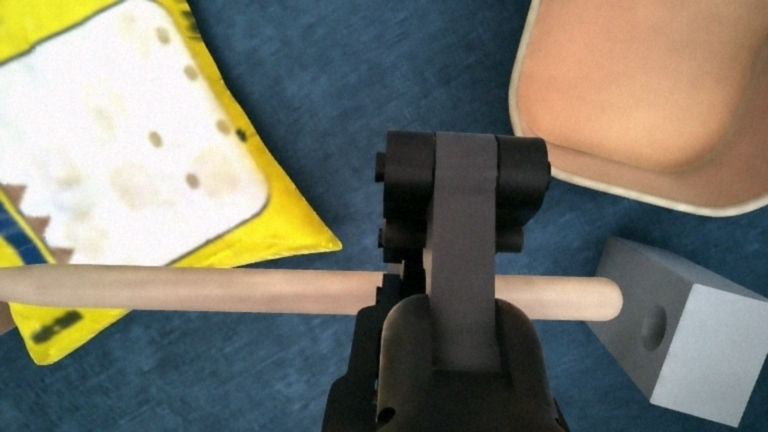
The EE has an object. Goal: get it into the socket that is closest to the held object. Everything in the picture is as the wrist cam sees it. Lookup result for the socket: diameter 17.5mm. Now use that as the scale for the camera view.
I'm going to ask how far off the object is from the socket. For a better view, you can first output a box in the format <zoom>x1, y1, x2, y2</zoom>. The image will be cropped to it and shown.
<zoom>430, 132, 730, 432</zoom>
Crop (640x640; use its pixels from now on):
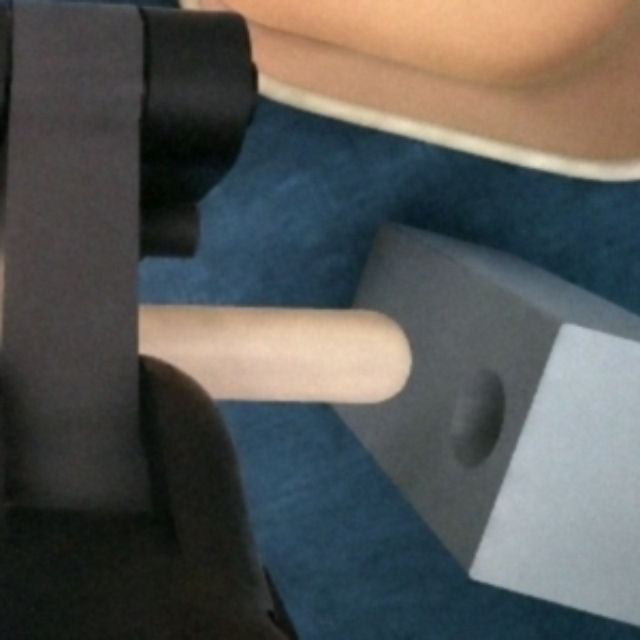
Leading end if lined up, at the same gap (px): (368, 388)
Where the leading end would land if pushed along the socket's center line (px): (514, 388)
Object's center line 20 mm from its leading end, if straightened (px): (280, 324)
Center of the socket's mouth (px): (477, 418)
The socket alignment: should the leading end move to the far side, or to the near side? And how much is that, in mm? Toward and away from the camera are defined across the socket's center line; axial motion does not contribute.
9.6 mm to the far side
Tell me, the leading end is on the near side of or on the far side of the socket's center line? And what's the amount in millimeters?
9.6 mm to the near side
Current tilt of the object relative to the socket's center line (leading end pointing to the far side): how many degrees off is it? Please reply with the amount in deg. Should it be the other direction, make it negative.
6.2
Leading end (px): (399, 357)
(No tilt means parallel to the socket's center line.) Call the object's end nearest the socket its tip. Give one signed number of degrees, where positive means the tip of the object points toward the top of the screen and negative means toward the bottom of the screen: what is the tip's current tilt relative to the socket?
13.4
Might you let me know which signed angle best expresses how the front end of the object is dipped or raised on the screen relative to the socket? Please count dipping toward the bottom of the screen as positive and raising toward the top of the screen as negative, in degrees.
-13.4°
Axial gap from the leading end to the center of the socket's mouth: 19.0 mm
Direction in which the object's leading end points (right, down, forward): [1.00, 0.04, 0.07]
